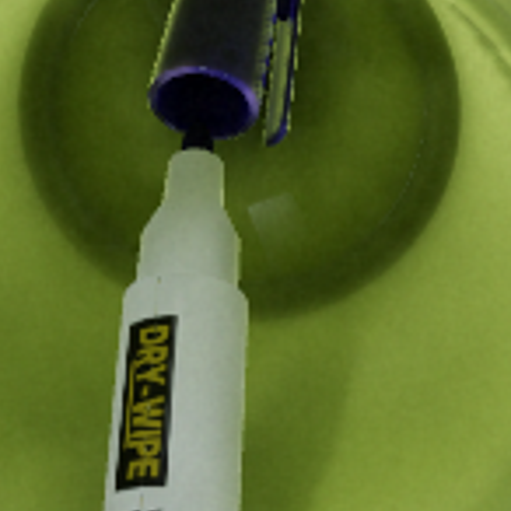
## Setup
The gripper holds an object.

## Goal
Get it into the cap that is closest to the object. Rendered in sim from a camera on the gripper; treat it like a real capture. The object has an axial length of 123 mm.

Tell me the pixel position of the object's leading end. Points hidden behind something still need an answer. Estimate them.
(199, 122)
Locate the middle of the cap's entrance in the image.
(202, 106)
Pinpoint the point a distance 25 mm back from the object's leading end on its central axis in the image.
(187, 278)
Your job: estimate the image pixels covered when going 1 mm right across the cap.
7.3
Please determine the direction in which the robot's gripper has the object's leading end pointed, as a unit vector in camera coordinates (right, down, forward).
[0.04, -0.91, 0.42]
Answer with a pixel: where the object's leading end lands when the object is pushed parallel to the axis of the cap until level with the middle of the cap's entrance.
(201, 113)
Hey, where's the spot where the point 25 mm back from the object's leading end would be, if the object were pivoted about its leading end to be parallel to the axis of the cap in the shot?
(166, 276)
